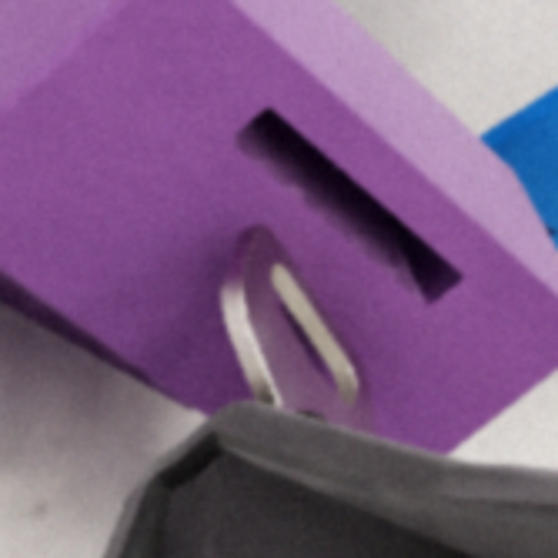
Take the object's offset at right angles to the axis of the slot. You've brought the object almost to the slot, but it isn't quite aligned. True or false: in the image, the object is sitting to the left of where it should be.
True
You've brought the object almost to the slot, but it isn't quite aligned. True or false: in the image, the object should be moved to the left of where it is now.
False
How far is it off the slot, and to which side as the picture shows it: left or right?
6.4 mm to the left
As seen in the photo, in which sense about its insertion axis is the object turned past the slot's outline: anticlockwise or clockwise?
clockwise
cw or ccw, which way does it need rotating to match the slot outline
ccw
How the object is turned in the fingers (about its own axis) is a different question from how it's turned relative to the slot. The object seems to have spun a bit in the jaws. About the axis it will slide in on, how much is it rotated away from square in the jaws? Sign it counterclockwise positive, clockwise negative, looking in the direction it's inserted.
-15°
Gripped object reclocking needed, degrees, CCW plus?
+15°
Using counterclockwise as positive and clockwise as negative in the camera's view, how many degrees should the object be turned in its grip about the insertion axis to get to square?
+15°
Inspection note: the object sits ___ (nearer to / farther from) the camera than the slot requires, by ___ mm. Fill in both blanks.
Farther from, 6.5 mm
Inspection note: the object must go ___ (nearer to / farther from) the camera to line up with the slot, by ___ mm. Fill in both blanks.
Nearer to, 6.5 mm
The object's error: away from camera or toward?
Away from the camera.
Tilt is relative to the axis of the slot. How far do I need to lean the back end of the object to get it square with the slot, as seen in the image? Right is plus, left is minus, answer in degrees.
13°
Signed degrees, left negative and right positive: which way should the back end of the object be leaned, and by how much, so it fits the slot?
+13°
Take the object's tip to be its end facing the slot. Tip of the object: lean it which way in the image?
Left
